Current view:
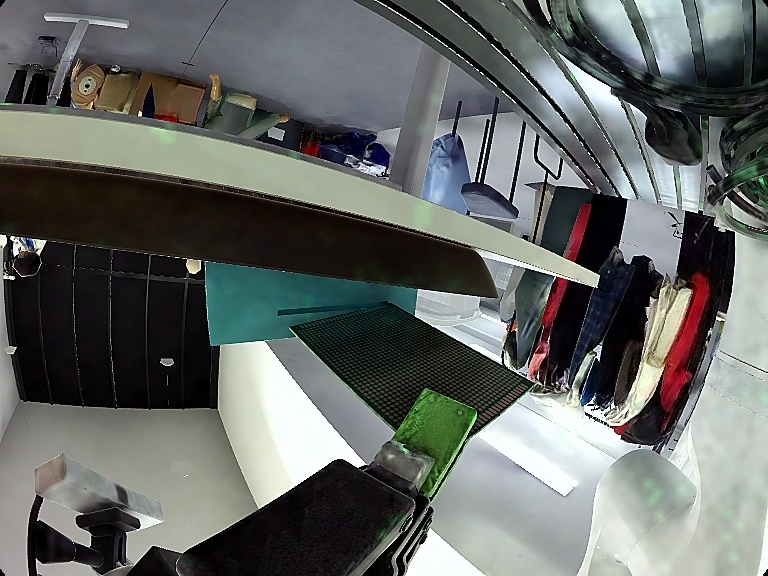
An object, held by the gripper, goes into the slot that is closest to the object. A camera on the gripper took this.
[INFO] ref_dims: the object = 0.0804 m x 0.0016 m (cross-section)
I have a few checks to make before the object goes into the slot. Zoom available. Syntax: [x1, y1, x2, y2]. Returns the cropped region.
[140, 140, 530, 530]
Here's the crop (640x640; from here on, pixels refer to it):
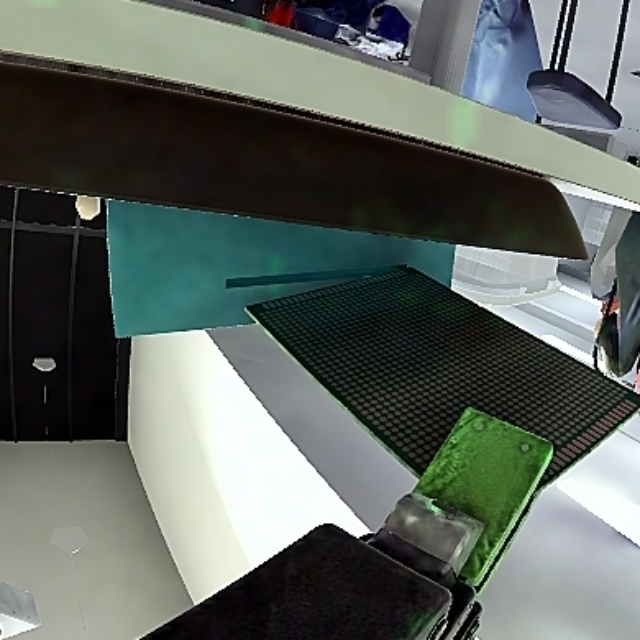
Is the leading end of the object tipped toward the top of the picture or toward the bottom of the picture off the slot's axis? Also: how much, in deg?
up, 7°
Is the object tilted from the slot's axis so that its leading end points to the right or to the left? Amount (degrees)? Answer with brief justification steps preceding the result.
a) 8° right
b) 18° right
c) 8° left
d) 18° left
Leading end at x=335, y=286
50 mm back along its center line: x=415, y=343
If it were straight, that would be at x=398, y=334
The difference has a component of 18.6 px to the right
At about 2.64 px/mm, that's 18.6 / 2.64 = 7.0 mm
Its rear end leans asin(7.0 / 50) = 8° that way, so its leading end points to the left
Answer: c
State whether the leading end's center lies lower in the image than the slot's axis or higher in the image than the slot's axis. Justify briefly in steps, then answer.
Leading end at x=335, y=286, slot at x=322, y=275
Gap along the axis ≈ 9.0 mm
Pushed straight in, it lands at x=326, y=279
Its miss has a component of 4.5 px toward the bottom of the picture
Scale that way ≈ 2.25 px/mm
Offset = 4.5 / 2.25 = 2.0 mm
Answer: lower
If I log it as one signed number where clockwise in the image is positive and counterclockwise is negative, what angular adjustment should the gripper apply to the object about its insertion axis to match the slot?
4°
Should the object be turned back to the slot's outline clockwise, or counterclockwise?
clockwise
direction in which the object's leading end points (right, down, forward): [-0.63, -0.33, 0.70]
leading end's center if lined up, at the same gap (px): x=331, y=282
